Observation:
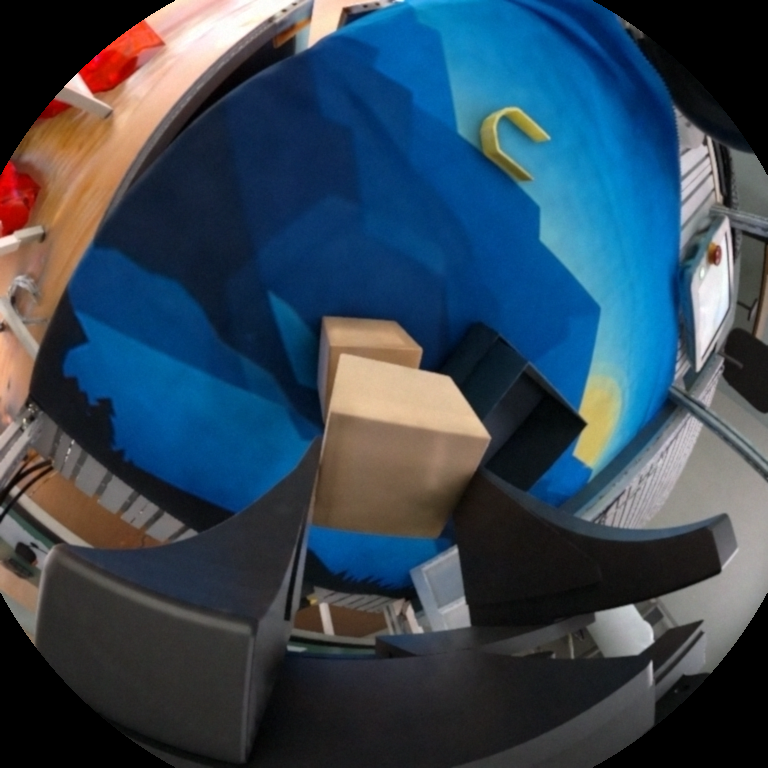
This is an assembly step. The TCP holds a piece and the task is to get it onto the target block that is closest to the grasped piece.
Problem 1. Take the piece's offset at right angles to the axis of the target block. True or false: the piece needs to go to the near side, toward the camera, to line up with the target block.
False

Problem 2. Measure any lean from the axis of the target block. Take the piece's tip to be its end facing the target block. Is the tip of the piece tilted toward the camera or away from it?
away

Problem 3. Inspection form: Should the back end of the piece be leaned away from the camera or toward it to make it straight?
The back end should be leaned 10° away from the camera.

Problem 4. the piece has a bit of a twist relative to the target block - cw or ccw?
cw

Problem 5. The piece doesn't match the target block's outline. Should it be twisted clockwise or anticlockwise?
anticlockwise

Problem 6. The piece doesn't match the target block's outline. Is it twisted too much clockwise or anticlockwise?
clockwise

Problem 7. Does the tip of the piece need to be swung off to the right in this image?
No.

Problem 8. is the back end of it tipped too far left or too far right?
left
